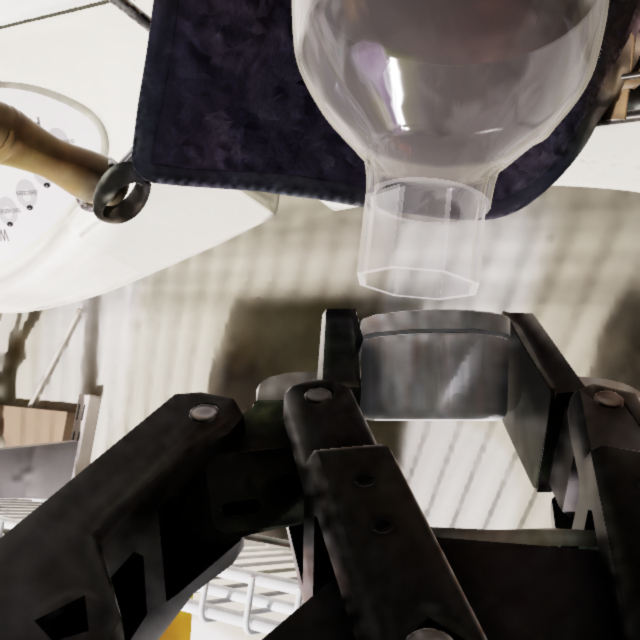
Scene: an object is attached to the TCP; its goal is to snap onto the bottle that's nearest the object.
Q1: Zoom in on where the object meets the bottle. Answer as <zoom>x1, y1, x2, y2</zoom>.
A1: <zoom>270, 190, 580, 500</zoom>
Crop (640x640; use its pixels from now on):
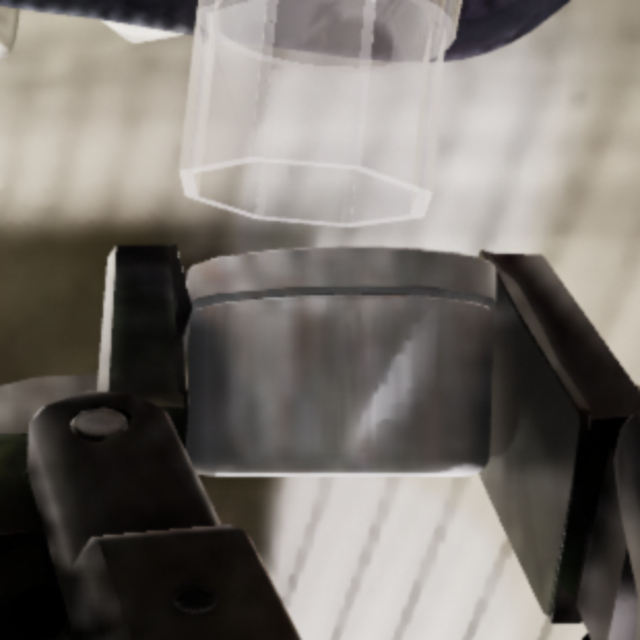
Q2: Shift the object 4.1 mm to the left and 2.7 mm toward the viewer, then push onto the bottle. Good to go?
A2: No. Swing the object's back end 7 degrees to the left and 4 degrees toward the viewer, pivoting on its leading end. Then make that move, and guide it straight on.
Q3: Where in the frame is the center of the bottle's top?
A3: [304, 195]
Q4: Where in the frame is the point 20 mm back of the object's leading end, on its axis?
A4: [342, 468]
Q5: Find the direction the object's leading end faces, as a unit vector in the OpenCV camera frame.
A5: [0.00, -0.99, 0.14]
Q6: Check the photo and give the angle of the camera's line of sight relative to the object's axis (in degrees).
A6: 82 degrees
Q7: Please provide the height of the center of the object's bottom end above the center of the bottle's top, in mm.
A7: 6.7 mm
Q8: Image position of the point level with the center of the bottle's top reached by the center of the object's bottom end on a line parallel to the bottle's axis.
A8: [344, 206]
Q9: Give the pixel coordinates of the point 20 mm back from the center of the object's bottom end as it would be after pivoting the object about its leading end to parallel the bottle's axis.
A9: [319, 466]
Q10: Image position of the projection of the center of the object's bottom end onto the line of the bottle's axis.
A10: [297, 260]
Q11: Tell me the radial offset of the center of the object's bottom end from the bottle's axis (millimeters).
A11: 5.0 mm
